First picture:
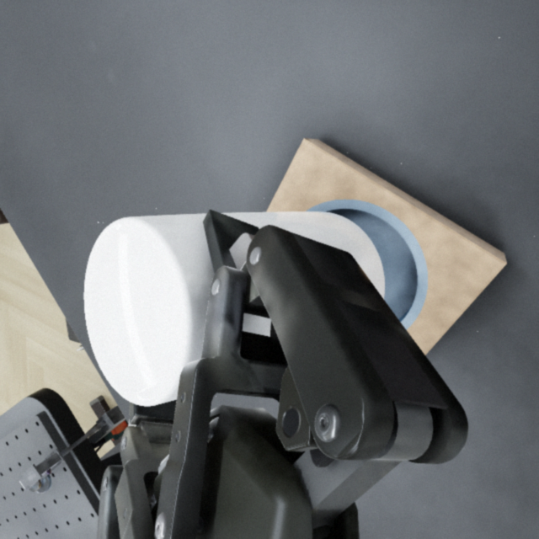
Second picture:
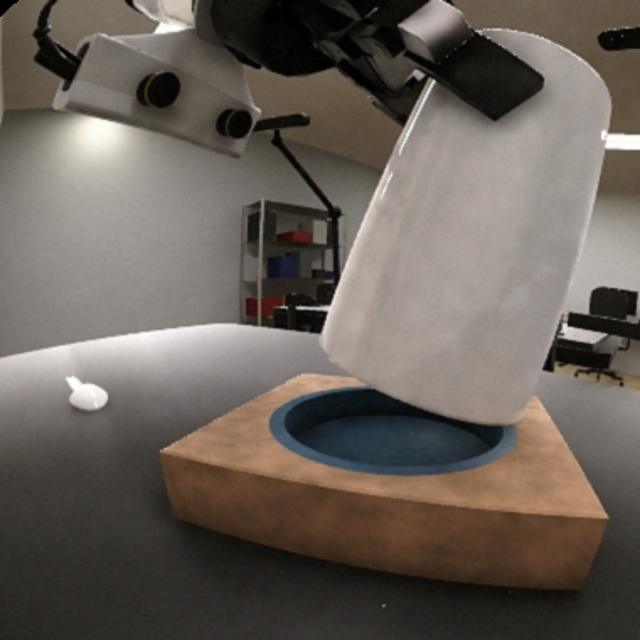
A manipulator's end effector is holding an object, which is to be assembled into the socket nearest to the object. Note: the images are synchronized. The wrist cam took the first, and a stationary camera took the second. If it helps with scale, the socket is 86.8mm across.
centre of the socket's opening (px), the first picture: (345, 277)
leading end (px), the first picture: (319, 282)
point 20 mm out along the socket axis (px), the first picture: (335, 286)
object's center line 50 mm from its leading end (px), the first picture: (266, 290)
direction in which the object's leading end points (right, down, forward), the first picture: [0.64, -0.06, 0.77]
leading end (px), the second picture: (423, 372)
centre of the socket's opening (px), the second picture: (394, 417)
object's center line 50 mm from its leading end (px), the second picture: (468, 251)
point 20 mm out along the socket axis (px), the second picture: (396, 367)
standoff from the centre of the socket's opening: 18.1 mm
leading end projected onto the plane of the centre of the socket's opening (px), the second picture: (419, 416)
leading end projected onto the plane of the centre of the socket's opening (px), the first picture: (328, 274)

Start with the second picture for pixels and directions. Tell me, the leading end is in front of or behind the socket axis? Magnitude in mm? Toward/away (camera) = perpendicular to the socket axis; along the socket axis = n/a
behind, 3.6 mm

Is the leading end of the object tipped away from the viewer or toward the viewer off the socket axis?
away

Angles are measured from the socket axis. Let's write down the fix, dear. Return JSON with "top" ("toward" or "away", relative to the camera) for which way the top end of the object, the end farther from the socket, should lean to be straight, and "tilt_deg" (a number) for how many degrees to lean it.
{"top": "away", "tilt_deg": 3}

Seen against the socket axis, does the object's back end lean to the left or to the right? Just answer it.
right
